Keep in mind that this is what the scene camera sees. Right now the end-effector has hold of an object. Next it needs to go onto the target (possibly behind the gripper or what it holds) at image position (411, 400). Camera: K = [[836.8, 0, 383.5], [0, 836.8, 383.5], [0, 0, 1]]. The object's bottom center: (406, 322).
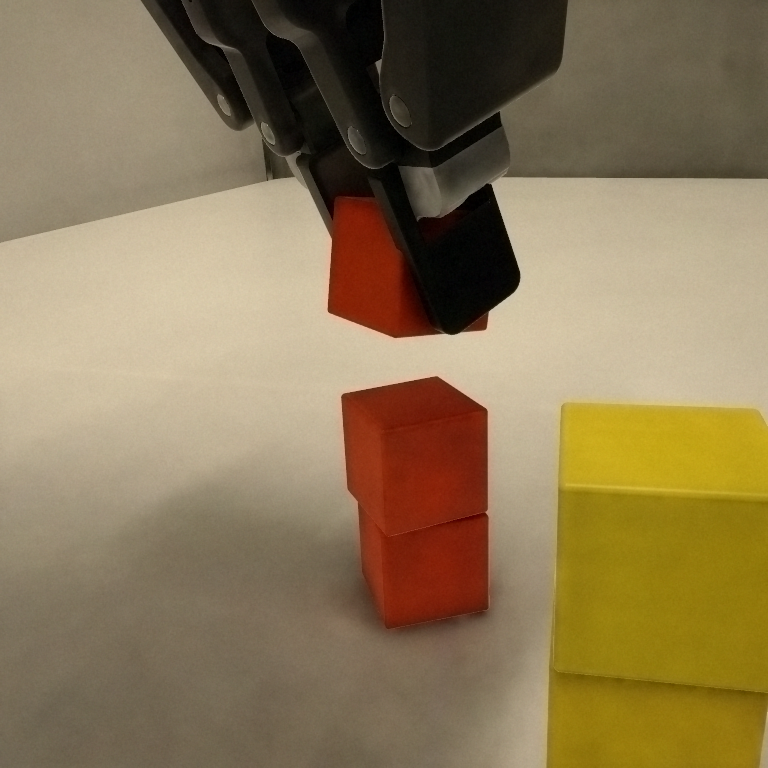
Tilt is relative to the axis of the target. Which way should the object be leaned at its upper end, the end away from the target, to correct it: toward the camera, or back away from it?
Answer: Toward the camera
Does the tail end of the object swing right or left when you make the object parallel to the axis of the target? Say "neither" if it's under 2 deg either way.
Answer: left
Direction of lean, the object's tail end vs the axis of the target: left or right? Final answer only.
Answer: right
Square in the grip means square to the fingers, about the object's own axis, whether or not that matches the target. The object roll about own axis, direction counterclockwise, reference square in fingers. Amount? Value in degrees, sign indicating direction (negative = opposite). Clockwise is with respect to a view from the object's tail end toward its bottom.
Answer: 5
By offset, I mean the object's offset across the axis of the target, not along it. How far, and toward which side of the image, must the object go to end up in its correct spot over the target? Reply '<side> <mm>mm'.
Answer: right 0.7mm
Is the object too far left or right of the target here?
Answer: left
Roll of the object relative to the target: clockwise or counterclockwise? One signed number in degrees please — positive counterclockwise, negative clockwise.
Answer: 14
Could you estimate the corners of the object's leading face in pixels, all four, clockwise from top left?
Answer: (325, 313), (415, 307), (488, 331), (394, 339)
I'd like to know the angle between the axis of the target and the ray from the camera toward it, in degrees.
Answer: 69
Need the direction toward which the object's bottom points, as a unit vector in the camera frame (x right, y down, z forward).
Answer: [-0.08, 0.96, 0.28]
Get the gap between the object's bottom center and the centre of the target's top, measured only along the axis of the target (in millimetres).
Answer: 18.2
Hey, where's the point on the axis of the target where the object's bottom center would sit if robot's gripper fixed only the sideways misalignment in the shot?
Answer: (409, 322)
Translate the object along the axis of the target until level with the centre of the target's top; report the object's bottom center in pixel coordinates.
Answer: (408, 399)
